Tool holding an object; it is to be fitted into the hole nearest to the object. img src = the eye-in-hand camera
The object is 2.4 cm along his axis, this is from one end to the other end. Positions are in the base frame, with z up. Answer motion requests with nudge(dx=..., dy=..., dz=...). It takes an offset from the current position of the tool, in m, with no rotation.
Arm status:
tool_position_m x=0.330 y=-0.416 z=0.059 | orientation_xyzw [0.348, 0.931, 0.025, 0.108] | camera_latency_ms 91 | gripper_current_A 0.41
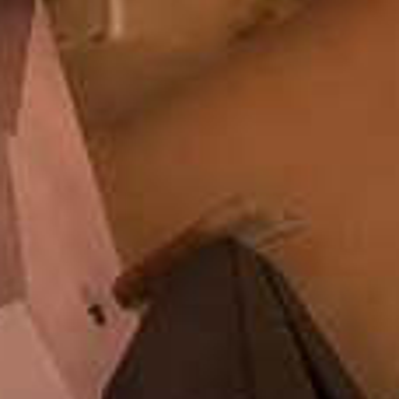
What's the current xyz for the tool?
x=0.330 y=-0.416 z=0.059
